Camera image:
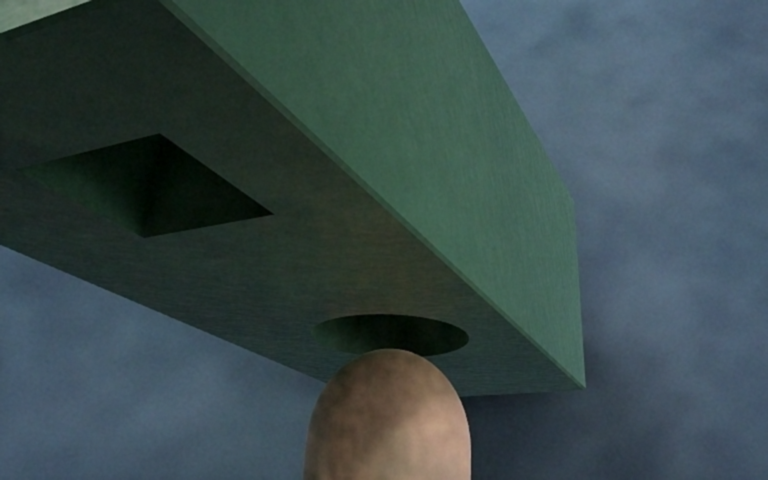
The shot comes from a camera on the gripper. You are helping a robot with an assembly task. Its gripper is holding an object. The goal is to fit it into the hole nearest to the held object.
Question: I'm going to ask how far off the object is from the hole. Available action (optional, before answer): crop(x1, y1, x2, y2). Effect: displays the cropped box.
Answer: crop(260, 200, 540, 480)
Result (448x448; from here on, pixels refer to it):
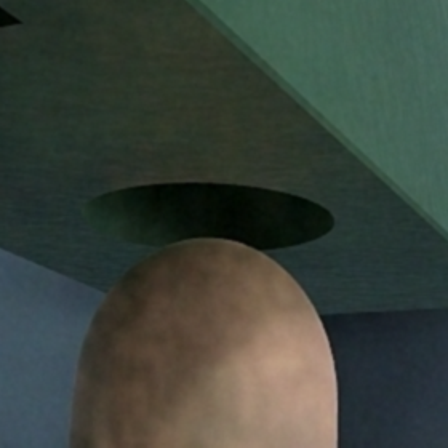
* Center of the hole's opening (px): (207, 220)
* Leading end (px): (212, 245)
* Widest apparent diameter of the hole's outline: 253 px
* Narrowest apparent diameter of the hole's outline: 69 px
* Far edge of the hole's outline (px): (207, 251)
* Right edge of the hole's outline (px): (334, 225)
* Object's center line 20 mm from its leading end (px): (204, 404)
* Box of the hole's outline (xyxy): [81, 182, 334, 252]
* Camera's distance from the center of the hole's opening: 16.1 cm
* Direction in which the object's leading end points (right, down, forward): [0.06, -0.87, 0.49]
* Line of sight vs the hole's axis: 74°
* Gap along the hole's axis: 4 mm
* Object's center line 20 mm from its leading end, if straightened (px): (206, 408)
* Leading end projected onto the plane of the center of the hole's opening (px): (213, 213)

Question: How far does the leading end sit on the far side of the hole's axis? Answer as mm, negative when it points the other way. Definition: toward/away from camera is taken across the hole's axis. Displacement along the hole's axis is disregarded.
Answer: -3

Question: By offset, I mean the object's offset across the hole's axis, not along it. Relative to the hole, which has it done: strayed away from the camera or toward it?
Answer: toward

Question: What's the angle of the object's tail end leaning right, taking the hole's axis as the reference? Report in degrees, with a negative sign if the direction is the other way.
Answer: -1

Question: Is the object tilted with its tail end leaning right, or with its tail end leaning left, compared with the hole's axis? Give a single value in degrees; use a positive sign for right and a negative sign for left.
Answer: -1

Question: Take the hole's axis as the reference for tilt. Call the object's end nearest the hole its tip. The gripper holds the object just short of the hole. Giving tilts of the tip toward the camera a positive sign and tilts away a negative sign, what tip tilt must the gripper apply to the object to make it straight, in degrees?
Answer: +7°

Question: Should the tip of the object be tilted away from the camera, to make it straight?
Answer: No
